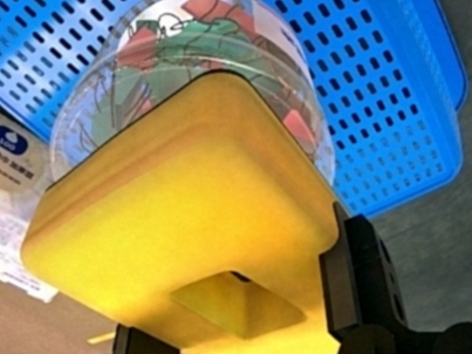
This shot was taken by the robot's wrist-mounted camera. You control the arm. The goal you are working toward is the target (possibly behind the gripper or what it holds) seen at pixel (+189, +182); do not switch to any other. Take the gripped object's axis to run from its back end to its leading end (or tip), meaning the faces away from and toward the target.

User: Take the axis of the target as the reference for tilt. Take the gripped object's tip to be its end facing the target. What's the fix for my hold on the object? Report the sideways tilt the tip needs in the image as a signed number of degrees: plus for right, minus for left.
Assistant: 2°
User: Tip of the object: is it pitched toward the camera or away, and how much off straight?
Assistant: Toward, 2°
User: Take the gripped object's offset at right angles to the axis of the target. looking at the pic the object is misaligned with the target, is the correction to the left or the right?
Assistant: to the left
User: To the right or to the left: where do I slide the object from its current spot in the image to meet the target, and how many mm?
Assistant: To the left, 18 mm
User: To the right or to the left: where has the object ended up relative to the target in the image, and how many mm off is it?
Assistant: To the right, 18 mm
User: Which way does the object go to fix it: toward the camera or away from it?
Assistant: Toward the camera, 7 mm.
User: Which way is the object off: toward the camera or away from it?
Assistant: Away from the camera, 7 mm.
